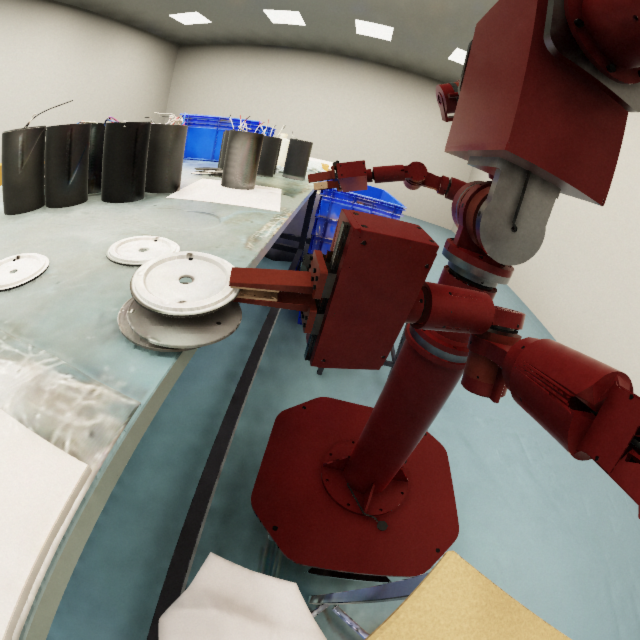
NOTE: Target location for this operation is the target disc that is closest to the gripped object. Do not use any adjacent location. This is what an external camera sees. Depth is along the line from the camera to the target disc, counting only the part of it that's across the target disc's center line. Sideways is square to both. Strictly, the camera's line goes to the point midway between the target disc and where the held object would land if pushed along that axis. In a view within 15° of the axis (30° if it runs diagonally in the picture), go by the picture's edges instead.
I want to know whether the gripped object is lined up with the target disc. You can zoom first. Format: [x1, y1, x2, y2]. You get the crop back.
[60, 200, 260, 400]
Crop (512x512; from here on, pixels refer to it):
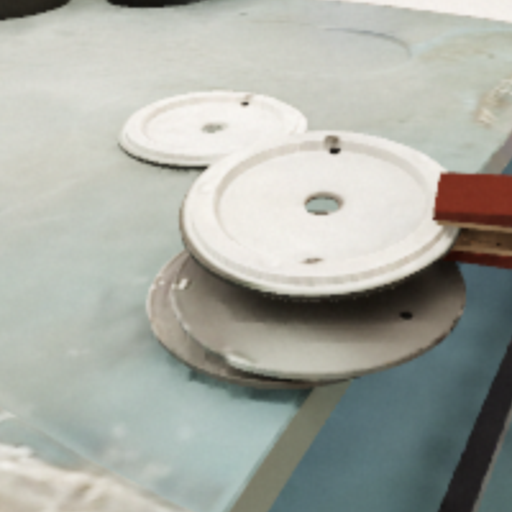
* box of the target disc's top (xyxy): [171, 210, 466, 372]
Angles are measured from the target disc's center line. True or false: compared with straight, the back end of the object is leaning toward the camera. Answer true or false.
true
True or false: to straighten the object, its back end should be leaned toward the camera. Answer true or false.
false
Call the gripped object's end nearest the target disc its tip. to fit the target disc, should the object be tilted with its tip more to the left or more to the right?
left
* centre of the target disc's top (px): [318, 278]
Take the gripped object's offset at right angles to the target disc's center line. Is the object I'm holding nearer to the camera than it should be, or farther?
It's farther than it should be.
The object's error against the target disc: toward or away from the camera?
Away
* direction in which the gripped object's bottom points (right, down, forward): [-0.23, 0.76, 0.60]
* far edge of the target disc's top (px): [319, 209]
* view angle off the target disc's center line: 59 degrees
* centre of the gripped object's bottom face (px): [321, 208]
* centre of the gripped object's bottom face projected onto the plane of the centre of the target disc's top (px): [321, 248]
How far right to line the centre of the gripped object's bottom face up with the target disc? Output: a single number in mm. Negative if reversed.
-0.8
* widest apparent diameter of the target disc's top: 295 px
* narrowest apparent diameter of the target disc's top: 161 px
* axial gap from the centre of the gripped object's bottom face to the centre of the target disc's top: 14.9 mm
